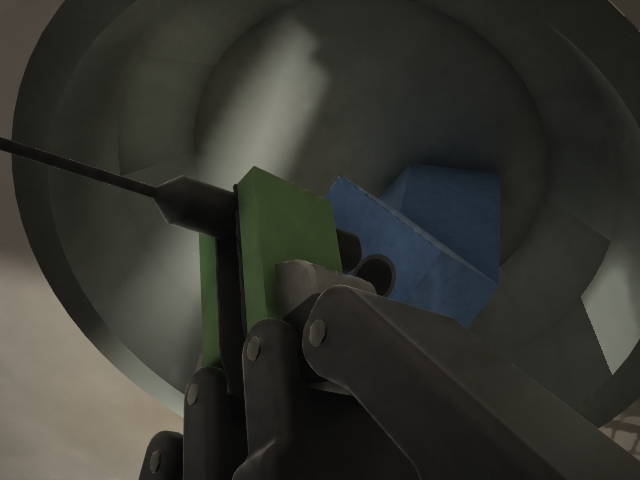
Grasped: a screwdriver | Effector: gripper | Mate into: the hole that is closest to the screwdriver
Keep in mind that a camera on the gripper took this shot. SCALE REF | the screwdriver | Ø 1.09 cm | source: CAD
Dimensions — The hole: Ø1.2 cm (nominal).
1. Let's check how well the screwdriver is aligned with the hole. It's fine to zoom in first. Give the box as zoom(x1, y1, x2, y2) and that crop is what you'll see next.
zoom(320, 200, 450, 330)
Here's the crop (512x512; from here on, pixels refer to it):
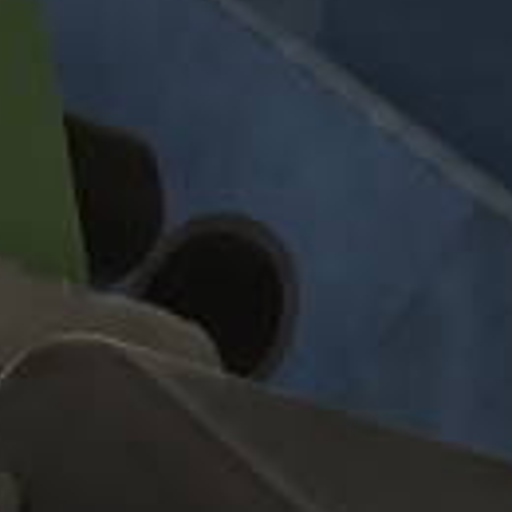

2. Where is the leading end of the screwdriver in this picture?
[139, 223]

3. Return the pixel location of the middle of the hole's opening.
[208, 313]

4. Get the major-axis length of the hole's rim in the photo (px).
173 px

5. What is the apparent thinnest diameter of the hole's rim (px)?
139 px

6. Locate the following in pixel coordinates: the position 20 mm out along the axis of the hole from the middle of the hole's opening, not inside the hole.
[40, 235]

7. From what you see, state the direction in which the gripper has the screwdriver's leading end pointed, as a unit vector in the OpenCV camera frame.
[0.80, 0.26, 0.55]

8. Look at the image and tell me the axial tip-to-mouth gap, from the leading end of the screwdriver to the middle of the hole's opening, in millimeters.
16.3 mm

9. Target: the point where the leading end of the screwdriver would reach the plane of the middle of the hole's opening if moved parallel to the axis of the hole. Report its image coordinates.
[271, 288]

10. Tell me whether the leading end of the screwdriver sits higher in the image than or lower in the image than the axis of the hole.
Higher

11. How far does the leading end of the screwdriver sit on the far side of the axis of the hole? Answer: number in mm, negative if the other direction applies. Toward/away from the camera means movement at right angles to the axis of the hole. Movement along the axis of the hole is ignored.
-3.9

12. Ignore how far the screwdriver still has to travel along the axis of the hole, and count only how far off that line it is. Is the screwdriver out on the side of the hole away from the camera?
No

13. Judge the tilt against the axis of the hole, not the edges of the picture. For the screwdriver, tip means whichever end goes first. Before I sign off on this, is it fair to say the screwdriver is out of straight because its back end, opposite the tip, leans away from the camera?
Yes

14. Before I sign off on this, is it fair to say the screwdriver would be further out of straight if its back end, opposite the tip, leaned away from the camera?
Yes

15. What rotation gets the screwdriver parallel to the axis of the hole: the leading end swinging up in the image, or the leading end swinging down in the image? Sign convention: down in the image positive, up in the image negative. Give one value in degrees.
6.7

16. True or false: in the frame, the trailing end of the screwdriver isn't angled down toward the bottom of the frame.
False

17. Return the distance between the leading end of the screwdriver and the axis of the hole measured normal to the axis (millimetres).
5.2 mm
